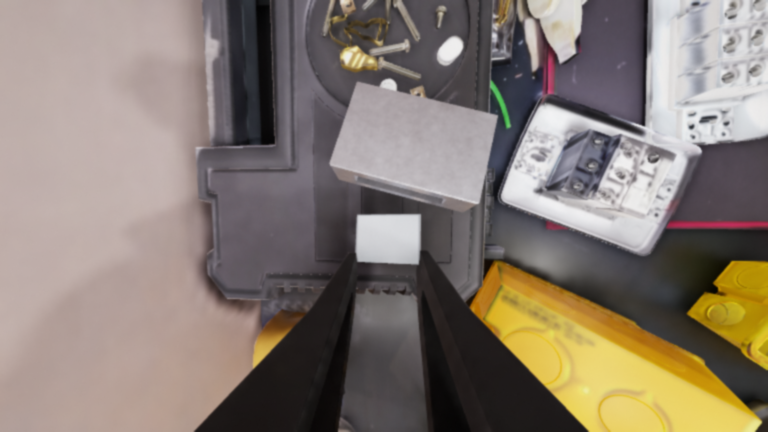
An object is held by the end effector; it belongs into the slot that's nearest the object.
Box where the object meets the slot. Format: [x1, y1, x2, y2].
[320, 150, 500, 330]
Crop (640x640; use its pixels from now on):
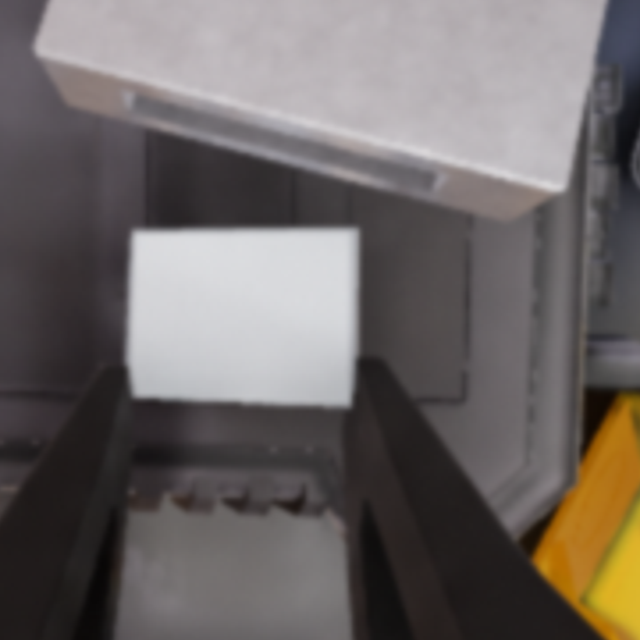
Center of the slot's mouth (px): (281, 142)
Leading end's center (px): (242, 230)
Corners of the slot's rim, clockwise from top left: (120, 89), (449, 176), (432, 192), (129, 112)
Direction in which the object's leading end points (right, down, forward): [0.03, -0.99, 0.14]
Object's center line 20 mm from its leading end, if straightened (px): (196, 392)
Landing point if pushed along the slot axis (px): (254, 186)

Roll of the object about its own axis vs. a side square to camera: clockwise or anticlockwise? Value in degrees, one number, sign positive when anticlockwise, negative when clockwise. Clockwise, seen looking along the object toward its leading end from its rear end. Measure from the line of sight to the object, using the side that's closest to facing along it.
13

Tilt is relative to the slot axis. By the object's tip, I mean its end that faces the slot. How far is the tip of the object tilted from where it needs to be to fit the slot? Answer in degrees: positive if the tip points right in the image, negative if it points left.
-14°

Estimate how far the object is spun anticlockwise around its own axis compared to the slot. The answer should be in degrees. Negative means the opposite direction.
13

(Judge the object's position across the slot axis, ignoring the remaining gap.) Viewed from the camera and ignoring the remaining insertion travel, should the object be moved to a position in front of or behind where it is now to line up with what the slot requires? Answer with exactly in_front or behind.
in_front

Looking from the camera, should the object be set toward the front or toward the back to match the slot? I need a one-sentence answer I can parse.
It should be set toward the front.

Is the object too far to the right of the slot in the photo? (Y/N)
N

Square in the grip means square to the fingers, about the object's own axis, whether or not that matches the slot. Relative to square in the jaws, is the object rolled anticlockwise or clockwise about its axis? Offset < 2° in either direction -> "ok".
Anticlockwise
